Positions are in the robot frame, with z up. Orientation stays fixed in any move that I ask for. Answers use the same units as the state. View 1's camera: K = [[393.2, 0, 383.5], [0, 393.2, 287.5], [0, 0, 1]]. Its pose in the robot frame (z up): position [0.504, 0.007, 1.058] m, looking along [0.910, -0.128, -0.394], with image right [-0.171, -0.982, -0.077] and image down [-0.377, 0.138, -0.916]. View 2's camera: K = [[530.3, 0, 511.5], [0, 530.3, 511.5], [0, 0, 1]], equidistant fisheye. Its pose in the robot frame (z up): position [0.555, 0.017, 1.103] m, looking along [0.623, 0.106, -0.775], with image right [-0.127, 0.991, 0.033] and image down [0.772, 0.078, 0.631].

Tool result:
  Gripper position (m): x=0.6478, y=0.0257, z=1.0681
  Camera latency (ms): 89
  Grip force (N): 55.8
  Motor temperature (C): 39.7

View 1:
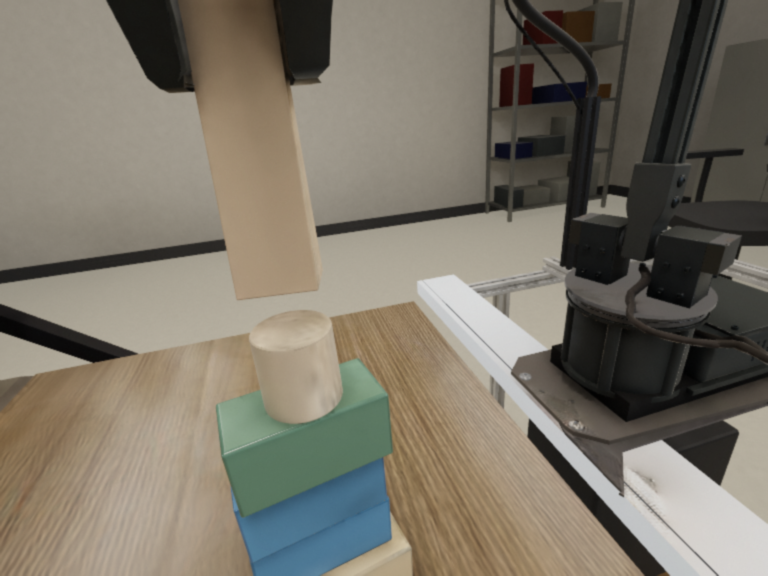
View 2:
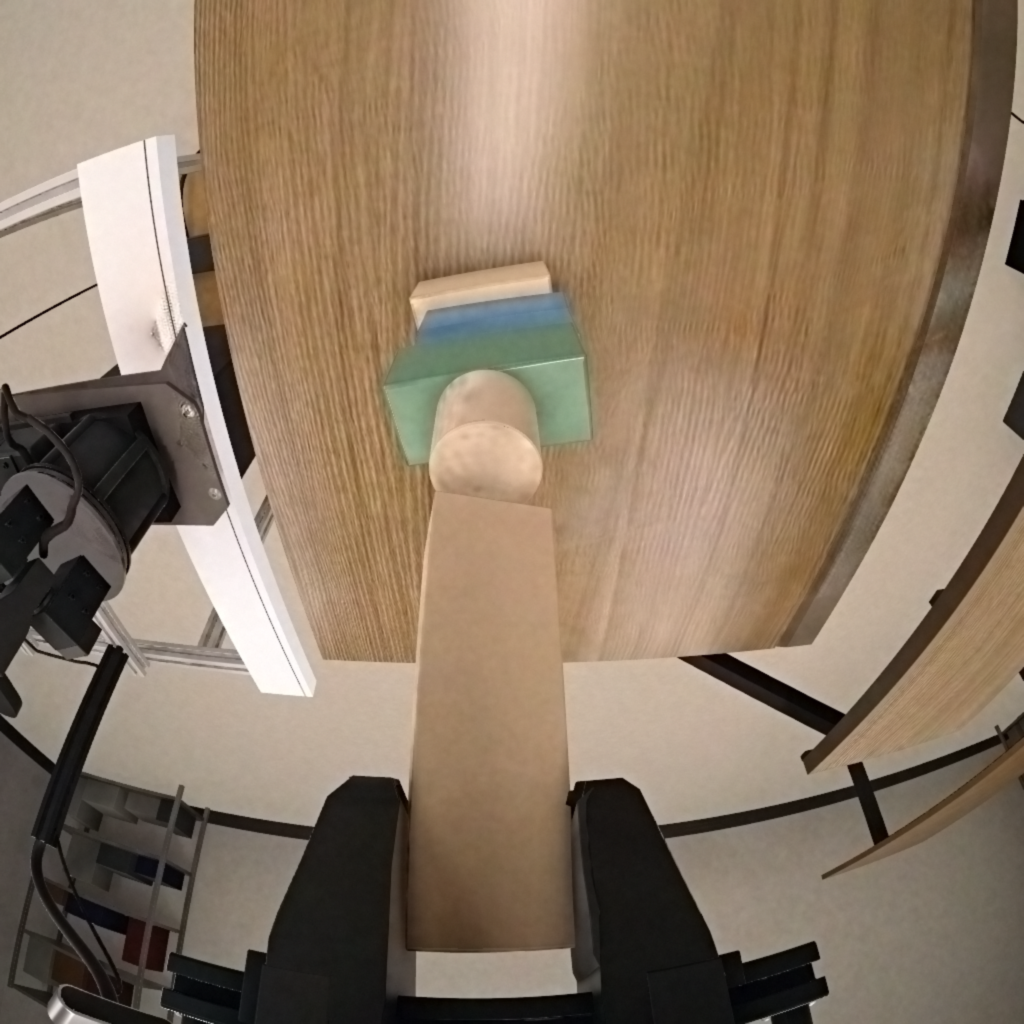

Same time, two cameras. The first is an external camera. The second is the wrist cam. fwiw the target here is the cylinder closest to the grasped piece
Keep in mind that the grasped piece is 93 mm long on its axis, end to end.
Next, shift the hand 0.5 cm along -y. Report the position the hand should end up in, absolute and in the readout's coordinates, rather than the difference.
x=0.6478, y=0.0207, z=1.0681

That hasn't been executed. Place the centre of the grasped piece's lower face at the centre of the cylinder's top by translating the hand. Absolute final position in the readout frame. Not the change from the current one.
x=0.6412, y=0.0249, z=1.0553
